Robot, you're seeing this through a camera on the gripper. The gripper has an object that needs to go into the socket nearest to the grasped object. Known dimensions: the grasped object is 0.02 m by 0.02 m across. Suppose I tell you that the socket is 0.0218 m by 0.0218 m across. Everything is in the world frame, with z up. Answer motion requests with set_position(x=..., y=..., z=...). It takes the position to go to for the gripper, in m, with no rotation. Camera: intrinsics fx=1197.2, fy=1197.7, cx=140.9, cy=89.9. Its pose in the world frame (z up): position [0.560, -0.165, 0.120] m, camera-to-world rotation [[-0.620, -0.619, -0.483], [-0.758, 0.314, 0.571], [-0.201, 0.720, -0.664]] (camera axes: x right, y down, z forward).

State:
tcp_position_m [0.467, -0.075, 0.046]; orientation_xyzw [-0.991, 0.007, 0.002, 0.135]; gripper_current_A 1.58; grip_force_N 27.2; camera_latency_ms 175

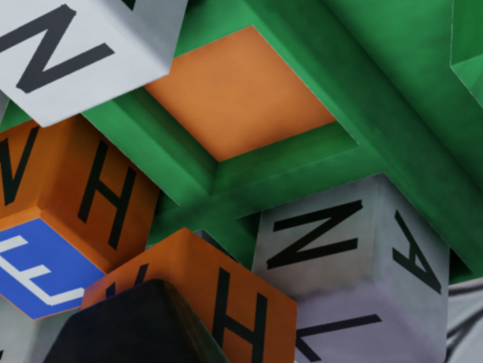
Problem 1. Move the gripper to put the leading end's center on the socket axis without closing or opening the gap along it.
set_position(x=0.477, y=-0.085, z=0.046)

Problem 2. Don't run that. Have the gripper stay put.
set_position(x=0.467, y=-0.075, z=0.046)
